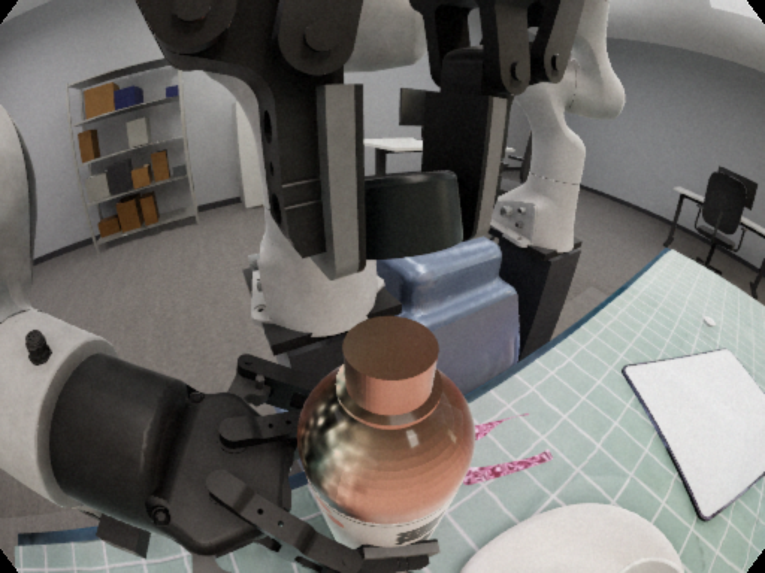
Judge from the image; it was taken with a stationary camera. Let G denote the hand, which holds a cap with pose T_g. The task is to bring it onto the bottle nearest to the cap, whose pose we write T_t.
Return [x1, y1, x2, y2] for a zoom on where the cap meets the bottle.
[260, 90, 550, 380]
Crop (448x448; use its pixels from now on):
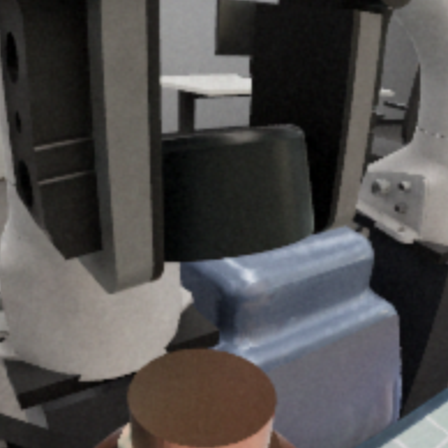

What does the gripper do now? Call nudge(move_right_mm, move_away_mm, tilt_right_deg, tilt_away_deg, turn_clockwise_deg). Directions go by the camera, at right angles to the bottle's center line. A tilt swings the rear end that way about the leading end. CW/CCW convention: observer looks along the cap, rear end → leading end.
nudge(-1.3, -10.0, 9, -12, 0)
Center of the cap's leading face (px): x=217, y=236
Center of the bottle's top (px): x=202, y=392
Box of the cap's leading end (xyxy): [121, 218, 313, 263]
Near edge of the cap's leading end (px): x=213, y=261
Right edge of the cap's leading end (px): x=312, y=227
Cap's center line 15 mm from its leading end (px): x=205, y=143
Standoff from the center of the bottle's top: 24.1 mm
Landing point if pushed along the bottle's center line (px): x=211, y=357
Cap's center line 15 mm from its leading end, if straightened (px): x=221, y=144
